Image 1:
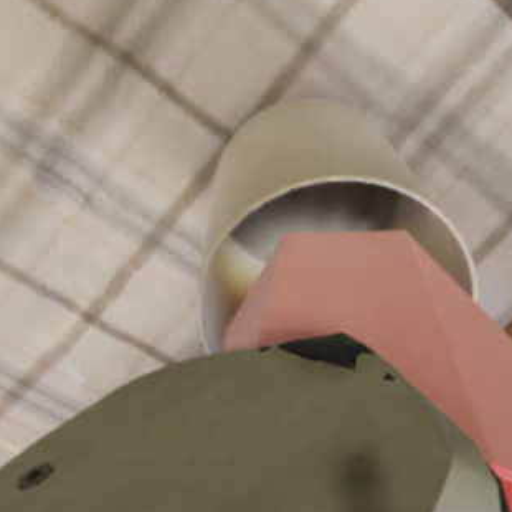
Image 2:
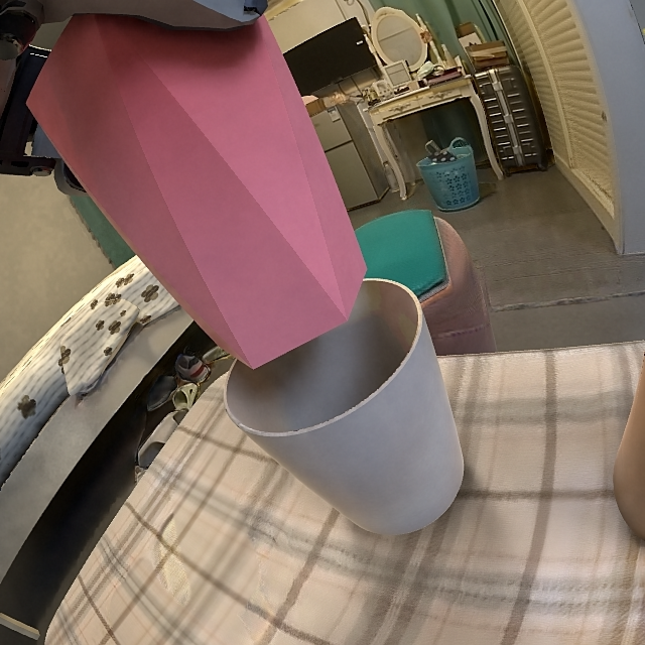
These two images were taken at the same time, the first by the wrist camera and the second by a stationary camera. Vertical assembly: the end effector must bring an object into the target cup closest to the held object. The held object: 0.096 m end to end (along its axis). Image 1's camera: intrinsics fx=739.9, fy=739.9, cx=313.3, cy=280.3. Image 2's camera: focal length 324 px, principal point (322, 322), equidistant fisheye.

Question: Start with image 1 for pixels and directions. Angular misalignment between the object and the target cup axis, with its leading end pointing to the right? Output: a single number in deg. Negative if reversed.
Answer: -1
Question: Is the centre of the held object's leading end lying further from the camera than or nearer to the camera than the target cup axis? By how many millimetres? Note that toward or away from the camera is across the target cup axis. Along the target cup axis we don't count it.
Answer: 4 mm nearer
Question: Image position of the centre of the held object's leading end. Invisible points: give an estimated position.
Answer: (342, 324)
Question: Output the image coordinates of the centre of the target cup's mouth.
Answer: (338, 310)
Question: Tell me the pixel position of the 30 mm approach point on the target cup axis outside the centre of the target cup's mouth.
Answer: (355, 376)
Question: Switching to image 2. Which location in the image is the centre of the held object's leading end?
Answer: (290, 308)
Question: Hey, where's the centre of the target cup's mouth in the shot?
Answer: (314, 343)
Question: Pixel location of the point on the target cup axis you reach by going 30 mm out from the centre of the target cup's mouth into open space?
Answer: (267, 268)
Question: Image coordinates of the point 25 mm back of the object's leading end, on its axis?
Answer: (251, 241)
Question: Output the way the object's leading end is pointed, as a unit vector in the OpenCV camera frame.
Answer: [0.43, 0.77, 0.47]
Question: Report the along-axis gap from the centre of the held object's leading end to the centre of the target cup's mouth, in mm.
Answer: 14
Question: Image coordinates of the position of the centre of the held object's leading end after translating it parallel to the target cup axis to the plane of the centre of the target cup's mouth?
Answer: (310, 339)
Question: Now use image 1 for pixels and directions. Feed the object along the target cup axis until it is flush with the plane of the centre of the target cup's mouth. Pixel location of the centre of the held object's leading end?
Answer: (335, 298)
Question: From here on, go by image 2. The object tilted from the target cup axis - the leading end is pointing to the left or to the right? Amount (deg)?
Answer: 1° left
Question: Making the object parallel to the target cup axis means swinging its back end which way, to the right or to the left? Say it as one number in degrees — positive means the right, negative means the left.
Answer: -1
